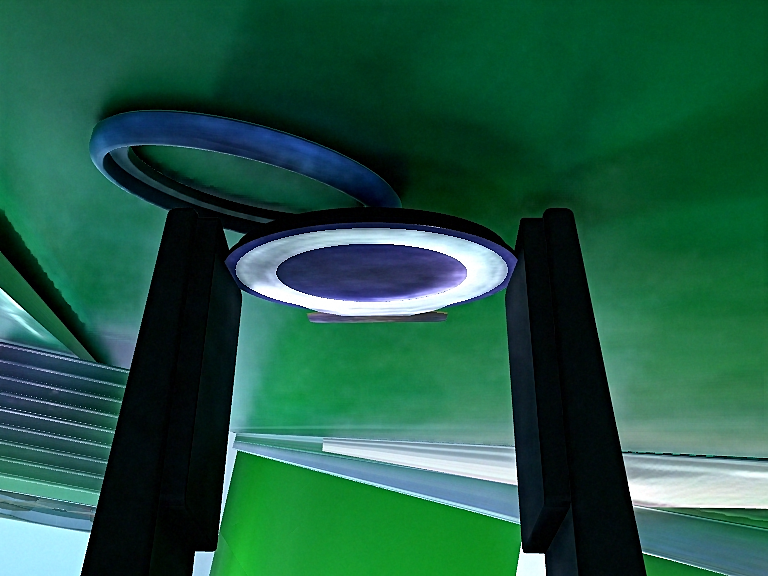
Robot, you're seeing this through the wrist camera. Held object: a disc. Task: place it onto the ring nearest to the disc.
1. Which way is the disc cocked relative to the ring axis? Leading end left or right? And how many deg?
10° left

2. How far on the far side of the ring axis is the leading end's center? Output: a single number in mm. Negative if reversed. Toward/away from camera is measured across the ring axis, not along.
-3

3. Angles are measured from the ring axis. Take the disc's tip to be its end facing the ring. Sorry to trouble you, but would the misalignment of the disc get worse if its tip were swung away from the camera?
Yes

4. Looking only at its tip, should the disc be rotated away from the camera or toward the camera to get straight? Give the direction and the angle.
Toward the camera, 7°

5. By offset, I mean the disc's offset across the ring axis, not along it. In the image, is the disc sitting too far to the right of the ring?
Yes

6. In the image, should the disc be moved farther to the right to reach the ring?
No
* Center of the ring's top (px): (244, 201)
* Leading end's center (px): (373, 271)
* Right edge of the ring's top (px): (395, 235)
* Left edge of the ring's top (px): (89, 165)
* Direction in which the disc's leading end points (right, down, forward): [0.00, -0.96, 0.29]
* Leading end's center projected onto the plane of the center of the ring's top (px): (382, 227)
